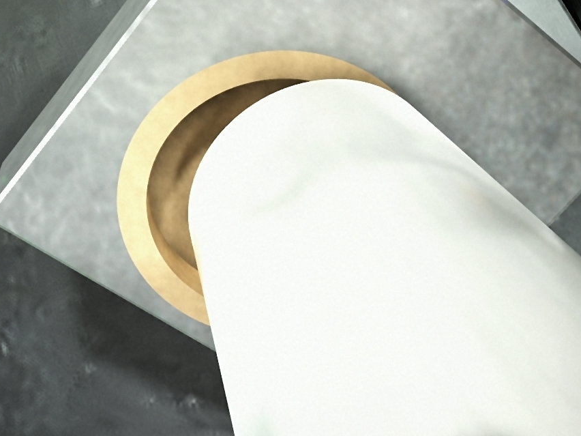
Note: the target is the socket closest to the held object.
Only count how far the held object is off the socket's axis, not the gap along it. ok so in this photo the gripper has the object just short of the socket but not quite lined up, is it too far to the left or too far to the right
too far to the right

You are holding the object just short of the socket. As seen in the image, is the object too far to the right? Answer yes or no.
Yes

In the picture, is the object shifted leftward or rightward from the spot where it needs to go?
It's shifted rightward.

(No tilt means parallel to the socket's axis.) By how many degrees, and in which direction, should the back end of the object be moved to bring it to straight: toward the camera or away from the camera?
6.2°, toward the camera

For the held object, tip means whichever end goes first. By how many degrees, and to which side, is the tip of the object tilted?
9.6° to the left

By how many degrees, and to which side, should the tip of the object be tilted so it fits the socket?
9.6° to the right

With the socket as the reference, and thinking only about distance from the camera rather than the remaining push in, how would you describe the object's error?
Closer to the camera than the target

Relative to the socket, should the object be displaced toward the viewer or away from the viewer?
Away from the viewer
